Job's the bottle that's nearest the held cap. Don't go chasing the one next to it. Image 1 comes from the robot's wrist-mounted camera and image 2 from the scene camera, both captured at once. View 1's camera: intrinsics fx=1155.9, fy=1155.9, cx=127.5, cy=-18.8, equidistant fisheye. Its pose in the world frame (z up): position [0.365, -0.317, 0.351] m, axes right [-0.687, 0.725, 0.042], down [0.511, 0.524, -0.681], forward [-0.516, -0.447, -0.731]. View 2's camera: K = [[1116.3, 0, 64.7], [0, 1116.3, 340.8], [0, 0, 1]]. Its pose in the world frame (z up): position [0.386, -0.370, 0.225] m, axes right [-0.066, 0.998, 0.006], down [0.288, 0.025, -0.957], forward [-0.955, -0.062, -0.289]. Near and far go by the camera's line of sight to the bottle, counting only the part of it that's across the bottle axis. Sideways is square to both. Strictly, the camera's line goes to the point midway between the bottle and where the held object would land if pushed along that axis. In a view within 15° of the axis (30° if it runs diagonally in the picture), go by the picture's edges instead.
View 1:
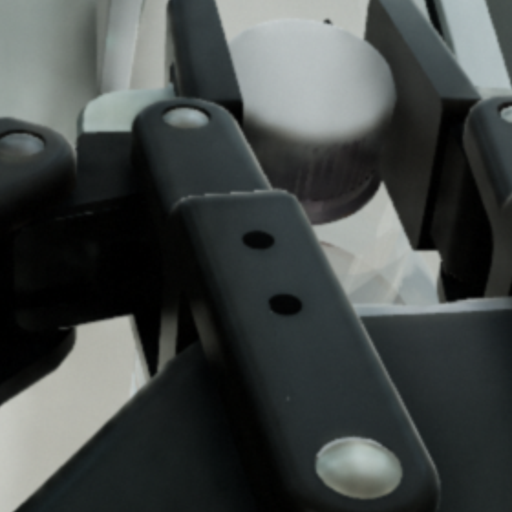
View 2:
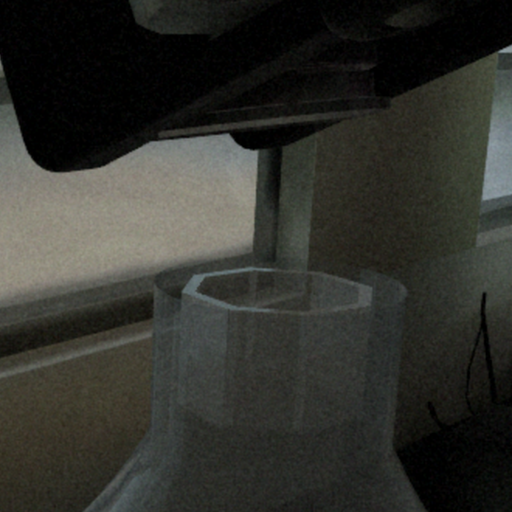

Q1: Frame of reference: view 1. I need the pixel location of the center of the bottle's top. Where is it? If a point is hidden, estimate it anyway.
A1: (340, 202)
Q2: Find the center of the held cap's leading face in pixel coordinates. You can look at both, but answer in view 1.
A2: (290, 157)
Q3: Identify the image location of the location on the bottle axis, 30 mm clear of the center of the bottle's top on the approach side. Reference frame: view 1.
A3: (379, 89)
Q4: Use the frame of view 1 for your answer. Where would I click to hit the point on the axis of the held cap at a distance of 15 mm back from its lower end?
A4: (305, 81)
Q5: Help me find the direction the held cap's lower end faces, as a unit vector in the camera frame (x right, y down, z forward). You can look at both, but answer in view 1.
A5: [-0.04, 0.80, 0.60]
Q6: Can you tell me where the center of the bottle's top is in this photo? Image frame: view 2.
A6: (277, 289)
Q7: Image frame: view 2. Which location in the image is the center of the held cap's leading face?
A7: (244, 130)
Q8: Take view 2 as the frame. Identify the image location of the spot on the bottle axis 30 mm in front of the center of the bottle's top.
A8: (295, 6)
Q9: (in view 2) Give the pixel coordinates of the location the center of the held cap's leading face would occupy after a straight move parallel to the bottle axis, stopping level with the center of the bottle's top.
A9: (234, 314)
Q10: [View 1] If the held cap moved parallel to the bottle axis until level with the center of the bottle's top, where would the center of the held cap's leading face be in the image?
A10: (273, 223)
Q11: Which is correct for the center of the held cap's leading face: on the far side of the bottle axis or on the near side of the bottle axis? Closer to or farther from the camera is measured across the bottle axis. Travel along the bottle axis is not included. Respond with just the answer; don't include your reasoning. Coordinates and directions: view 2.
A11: Near side
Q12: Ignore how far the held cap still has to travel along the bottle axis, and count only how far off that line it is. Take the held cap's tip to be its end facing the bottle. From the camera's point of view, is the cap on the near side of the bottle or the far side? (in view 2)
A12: The near side.
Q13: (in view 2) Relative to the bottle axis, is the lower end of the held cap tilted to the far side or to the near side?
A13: Near side
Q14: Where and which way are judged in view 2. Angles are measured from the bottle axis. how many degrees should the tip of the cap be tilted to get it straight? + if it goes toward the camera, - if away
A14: -7°
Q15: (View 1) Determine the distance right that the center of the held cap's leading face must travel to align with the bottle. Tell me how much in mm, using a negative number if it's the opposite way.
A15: 9.4
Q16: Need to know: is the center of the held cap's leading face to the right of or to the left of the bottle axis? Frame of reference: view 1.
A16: Left
